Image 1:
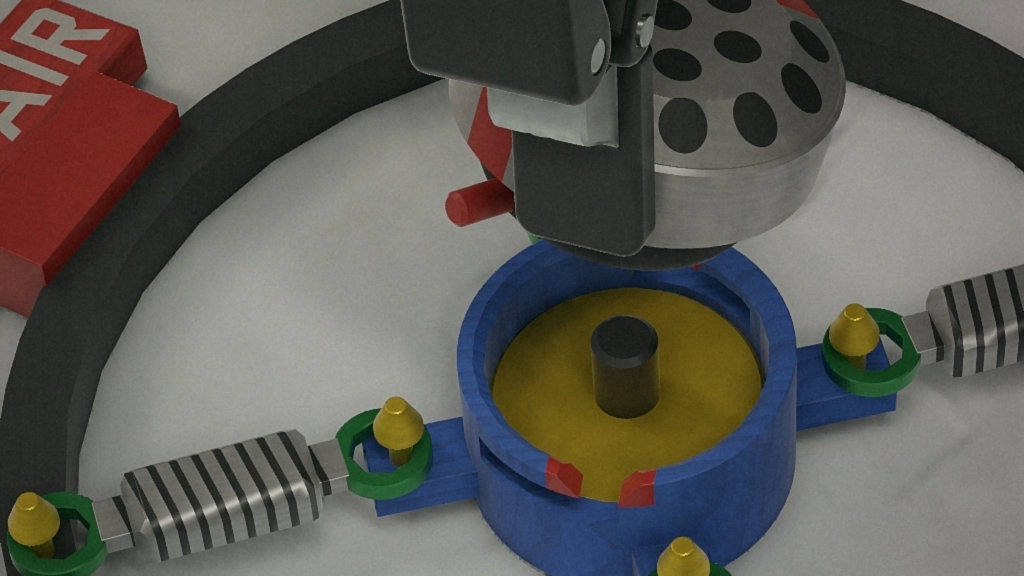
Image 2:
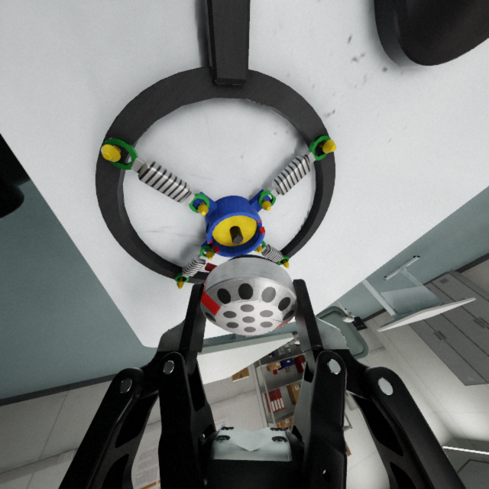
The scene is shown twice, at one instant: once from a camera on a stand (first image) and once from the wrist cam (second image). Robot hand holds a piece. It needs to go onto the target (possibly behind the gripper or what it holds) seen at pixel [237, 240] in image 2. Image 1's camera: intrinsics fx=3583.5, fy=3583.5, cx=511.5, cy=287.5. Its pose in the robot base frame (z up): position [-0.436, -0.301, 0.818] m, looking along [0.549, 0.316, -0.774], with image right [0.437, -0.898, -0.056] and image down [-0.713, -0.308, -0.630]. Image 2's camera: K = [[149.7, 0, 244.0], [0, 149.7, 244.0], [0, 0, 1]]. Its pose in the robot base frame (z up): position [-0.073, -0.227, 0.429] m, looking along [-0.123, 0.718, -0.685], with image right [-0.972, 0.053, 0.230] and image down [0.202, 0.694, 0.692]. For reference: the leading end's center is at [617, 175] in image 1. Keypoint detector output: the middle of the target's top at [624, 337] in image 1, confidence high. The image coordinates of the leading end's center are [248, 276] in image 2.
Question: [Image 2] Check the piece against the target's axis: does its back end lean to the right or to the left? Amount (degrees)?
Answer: left, 12°
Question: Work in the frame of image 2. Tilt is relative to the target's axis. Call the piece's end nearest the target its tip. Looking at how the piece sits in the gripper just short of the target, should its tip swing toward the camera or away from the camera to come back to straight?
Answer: Its tip should swing 12° toward the camera.
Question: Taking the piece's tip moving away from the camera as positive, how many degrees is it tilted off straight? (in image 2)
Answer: 12°
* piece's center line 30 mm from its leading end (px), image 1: [660, 38]
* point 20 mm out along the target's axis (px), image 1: [620, 265]
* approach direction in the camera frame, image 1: [0.06, 0.63, 0.77]
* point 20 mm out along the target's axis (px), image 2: [242, 254]
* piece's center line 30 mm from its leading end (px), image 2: [248, 311]
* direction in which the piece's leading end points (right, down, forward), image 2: [0.02, -0.58, 0.81]
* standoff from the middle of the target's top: 44 mm
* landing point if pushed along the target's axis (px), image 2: [237, 240]
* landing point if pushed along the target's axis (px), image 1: [625, 337]
